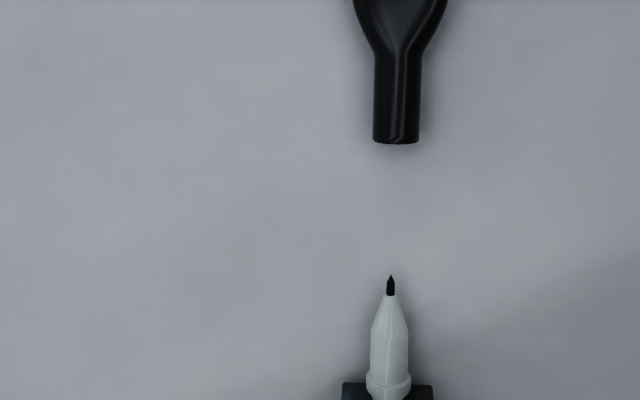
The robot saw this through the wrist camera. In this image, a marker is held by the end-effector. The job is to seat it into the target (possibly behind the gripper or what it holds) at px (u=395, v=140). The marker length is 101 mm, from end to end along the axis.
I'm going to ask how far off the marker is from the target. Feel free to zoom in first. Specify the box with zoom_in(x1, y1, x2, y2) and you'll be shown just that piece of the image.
zoom_in(300, 100, 600, 400)
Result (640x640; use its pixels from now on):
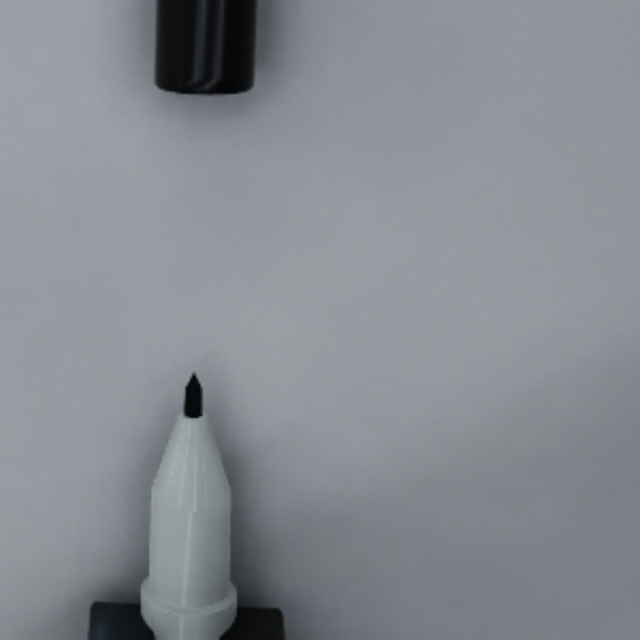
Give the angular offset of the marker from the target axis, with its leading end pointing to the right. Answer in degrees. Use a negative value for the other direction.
0
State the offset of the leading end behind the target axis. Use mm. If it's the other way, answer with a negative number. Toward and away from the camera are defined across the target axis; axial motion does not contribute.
0
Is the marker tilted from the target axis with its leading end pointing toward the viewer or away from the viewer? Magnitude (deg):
0°
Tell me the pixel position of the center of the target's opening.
x=204, y=87
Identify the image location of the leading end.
x=194, y=370
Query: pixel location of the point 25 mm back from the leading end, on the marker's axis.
x=189, y=583
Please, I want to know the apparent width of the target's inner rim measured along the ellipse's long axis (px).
87 px
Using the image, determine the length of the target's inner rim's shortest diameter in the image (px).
14 px
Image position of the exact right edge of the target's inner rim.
x=247, y=87
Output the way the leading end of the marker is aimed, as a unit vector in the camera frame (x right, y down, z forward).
[-0.01, -0.97, -0.24]
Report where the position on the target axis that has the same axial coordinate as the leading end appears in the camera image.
x=195, y=371
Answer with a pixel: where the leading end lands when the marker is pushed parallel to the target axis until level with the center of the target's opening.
x=202, y=86
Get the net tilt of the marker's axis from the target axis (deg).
0°
